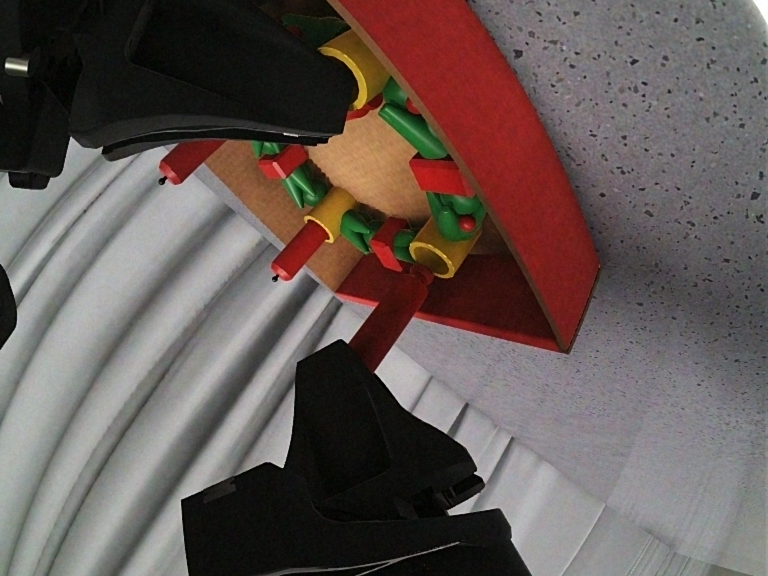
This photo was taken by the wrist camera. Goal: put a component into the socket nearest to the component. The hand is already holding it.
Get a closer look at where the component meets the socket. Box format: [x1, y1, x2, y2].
[350, 220, 490, 360]
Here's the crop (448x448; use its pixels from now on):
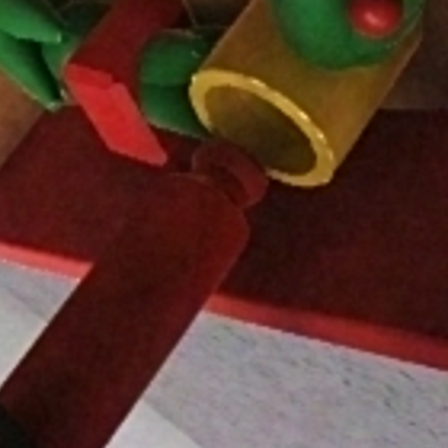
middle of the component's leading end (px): [235, 164]
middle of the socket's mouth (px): [259, 131]
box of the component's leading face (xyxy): [201, 135, 271, 193]
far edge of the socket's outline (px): [243, 153]
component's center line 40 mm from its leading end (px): [86, 372]
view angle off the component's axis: 58.3°
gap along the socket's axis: 1.2 mm
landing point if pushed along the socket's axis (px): [239, 158]
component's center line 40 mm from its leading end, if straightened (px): [79, 379]
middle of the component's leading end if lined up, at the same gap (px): [255, 137]

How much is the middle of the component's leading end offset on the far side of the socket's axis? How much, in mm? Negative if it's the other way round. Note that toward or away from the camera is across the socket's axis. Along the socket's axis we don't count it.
11.7

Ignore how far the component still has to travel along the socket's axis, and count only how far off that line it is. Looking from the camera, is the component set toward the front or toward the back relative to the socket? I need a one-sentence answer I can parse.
It is set toward the back.

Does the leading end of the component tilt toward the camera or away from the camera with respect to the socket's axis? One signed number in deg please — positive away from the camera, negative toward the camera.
8.0
